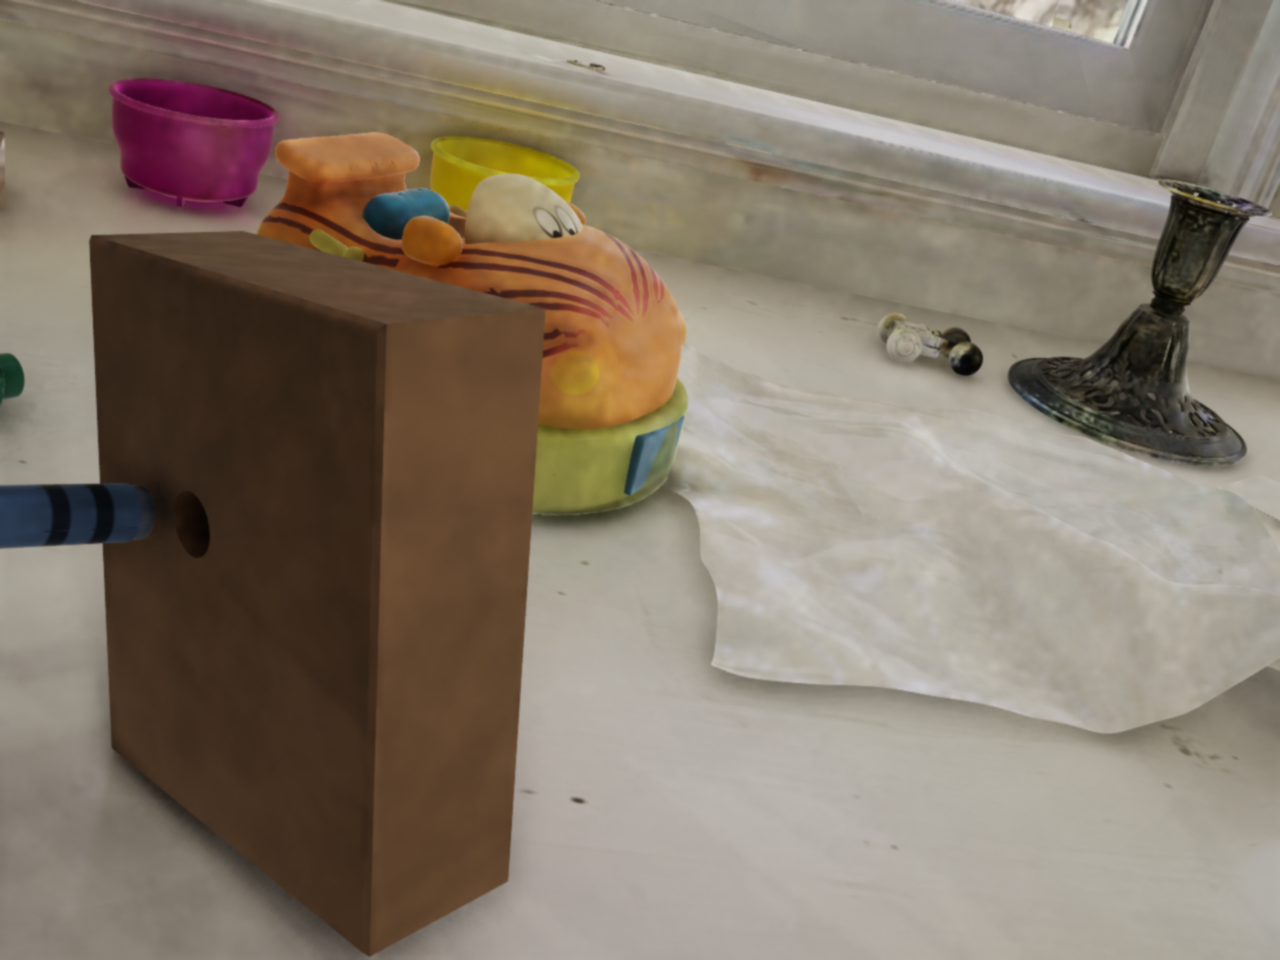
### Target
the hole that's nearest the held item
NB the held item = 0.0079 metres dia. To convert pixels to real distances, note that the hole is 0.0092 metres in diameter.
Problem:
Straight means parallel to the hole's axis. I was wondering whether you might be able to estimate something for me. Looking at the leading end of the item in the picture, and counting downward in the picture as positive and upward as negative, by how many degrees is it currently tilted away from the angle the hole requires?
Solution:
+9°
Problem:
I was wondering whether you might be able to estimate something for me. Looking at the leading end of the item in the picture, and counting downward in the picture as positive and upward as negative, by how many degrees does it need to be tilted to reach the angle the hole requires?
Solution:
-9°
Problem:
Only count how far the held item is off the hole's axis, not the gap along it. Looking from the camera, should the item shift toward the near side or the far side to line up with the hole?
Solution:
Near side
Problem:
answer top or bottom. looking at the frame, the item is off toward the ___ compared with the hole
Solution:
top
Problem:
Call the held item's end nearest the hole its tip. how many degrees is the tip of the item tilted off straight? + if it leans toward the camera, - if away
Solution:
-5°
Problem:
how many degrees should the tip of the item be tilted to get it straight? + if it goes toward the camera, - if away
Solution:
+5°
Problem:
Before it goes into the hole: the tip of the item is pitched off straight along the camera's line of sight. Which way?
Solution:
Away from the lens
